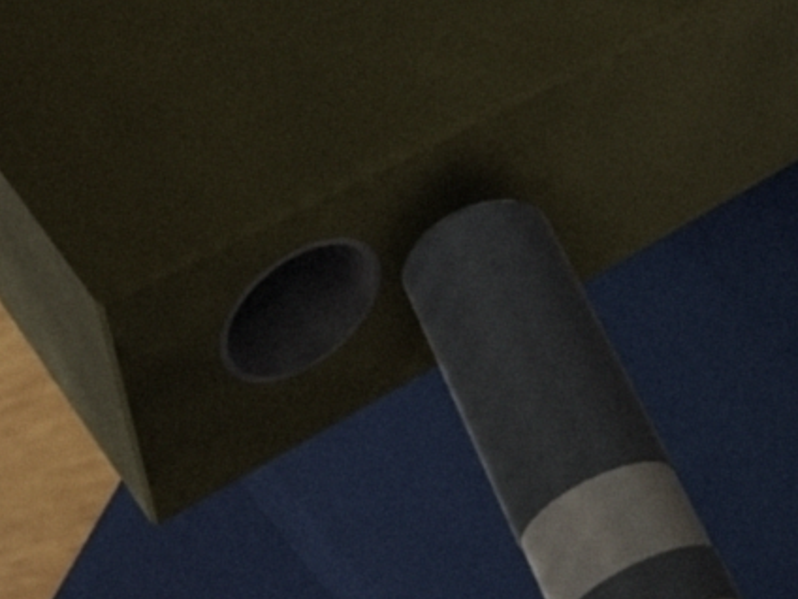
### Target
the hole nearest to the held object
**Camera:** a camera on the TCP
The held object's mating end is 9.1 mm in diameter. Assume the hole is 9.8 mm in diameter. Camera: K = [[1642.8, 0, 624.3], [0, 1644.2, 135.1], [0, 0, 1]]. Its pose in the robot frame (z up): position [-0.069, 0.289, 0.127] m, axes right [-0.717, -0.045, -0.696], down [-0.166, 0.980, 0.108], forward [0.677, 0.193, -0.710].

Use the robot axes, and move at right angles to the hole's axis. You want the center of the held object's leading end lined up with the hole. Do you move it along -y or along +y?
+y
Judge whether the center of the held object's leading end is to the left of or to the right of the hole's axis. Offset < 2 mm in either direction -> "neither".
right
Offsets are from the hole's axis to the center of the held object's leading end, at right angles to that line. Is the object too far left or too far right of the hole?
right
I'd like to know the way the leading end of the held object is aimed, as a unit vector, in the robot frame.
[0.78, -0.61, -0.16]
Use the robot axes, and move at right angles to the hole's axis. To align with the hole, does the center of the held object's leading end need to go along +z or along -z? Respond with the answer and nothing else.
+z
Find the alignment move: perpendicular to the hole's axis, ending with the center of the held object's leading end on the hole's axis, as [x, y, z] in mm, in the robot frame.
[2.7, 5.6, 7.7]
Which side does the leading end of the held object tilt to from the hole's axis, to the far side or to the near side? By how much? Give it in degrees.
near side, 2°
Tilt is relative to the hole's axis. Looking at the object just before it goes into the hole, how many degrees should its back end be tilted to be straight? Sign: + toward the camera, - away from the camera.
+2°
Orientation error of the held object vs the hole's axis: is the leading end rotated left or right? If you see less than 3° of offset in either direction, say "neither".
right
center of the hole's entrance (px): [302, 311]
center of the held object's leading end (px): [471, 243]
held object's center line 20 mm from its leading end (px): [613, 541]
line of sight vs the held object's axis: 59°
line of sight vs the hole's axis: 55°
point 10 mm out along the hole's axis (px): [398, 426]
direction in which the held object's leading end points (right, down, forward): [-0.42, -0.74, 0.53]
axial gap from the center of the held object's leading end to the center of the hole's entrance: 3 mm
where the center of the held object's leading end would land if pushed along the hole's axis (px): [437, 208]
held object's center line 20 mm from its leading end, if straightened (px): [693, 476]
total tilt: 15°
